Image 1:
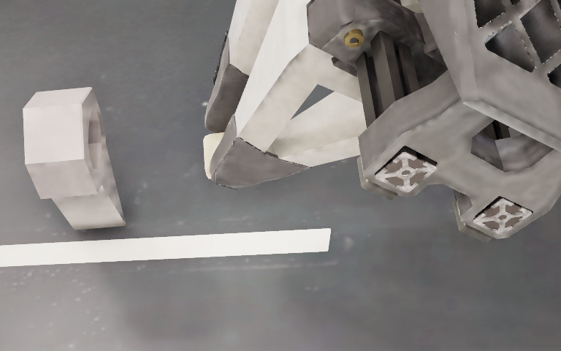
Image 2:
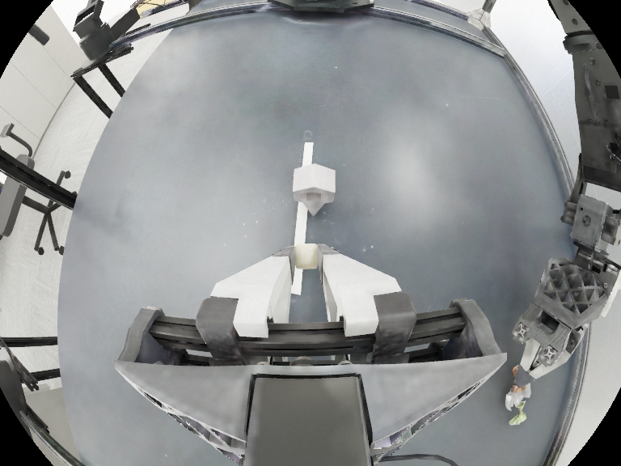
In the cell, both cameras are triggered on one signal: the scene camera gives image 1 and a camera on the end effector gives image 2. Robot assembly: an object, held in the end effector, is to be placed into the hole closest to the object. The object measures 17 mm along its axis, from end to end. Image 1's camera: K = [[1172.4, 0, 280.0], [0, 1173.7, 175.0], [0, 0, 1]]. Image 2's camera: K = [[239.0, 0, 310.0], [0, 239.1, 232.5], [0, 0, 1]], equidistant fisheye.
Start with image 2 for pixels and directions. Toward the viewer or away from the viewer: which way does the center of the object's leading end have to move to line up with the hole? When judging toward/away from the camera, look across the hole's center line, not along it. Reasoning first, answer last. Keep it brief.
Image 2: leading end at (306, 244), hole at (313, 196)
Image 1: leading end at (204, 157), hole at (94, 140)
Let g be the gap along the axis, d the offset away from image 2's camera, and s the offset to the right in image 2
s ≈ -4.1 mm
In image 2 it looks 33.0 mm out along the axis: 0.92 g + 0.4 d + 0.01 s = 33.0
In image 1 it looks 8.3 mm across the axis (down is positive): 0.68 d - 0.73 s = 8.3
Solving: g = 32.5 mm, d = 7.8 mm
Final answer: toward
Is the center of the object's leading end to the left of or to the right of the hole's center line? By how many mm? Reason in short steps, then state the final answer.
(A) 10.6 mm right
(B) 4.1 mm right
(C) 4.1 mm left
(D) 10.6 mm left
Leading end at (306, 244), hole at (313, 196)
Gap along the axis ≈ 32.6 mm
Pushed straight in, it lands at (308, 201)
Its miss has a component of 5.6 px to the left
Scale that way ≈ 1.38 px/mm
Offset = 5.6 / 1.38 = 4.1 mm
Final answer: C
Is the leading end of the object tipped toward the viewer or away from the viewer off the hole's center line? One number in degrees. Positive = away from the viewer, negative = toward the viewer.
0
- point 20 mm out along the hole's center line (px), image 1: (159, 134)
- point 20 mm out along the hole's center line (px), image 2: (312, 223)
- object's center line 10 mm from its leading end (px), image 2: (306, 258)
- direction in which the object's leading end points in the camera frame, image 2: [-0.03, -0.97, 0.25]
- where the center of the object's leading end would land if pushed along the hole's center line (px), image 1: (99, 167)
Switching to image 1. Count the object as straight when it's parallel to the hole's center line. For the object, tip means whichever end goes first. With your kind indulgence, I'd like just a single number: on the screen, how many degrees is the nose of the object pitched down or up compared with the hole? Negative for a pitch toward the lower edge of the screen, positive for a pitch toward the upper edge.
-3°
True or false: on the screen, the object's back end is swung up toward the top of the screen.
True
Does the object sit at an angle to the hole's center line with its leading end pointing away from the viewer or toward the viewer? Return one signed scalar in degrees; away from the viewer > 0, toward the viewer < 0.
-3
